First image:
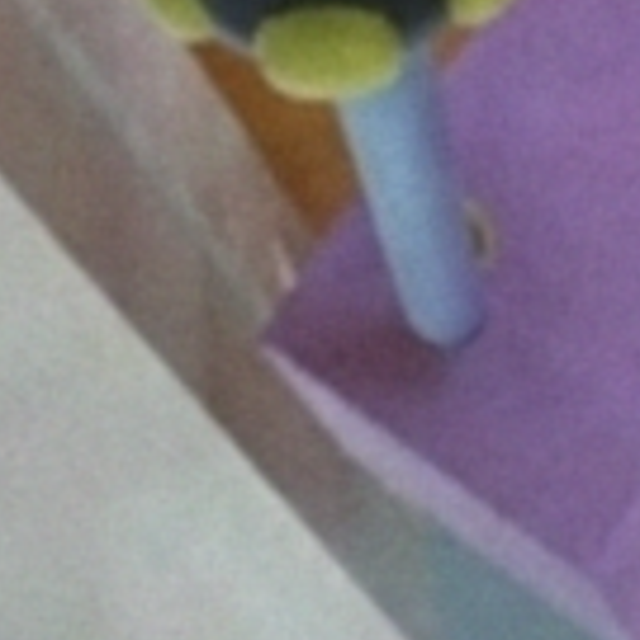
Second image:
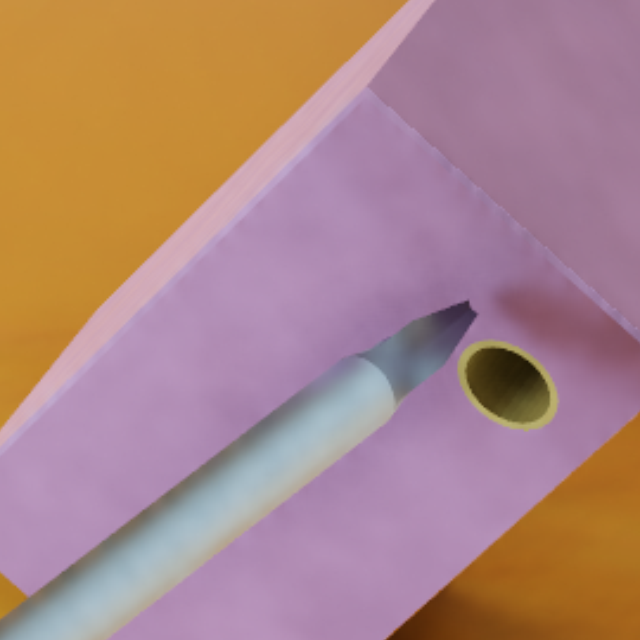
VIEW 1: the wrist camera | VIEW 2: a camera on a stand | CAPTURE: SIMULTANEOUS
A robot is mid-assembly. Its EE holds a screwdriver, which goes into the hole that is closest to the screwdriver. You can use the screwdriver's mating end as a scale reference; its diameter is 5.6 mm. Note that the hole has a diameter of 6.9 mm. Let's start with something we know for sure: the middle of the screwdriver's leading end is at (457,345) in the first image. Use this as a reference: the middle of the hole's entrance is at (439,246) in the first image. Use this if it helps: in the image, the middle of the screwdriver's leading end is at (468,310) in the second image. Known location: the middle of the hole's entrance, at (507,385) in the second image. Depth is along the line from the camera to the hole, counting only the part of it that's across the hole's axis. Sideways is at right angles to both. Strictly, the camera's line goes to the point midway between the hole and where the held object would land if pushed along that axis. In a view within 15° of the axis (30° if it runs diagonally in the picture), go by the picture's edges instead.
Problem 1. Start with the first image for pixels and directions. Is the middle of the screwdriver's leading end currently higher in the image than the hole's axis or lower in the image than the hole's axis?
lower

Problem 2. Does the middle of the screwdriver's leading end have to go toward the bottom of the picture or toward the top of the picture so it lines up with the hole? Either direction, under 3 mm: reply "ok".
up

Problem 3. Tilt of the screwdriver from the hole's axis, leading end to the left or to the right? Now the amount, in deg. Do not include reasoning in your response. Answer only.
9° left

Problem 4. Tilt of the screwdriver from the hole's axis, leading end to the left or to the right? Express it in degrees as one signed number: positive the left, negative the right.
+9

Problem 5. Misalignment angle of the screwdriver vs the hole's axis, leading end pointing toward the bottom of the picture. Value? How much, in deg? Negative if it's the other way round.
-6

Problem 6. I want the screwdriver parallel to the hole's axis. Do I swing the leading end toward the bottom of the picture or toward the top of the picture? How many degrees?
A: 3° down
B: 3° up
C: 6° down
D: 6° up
C
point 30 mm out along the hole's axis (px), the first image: (335,75)
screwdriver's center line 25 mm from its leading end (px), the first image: (431,251)
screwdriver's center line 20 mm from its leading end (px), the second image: (305,435)
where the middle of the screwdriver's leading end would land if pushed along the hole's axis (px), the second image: (481,293)
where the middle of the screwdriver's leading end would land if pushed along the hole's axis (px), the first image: (463,355)
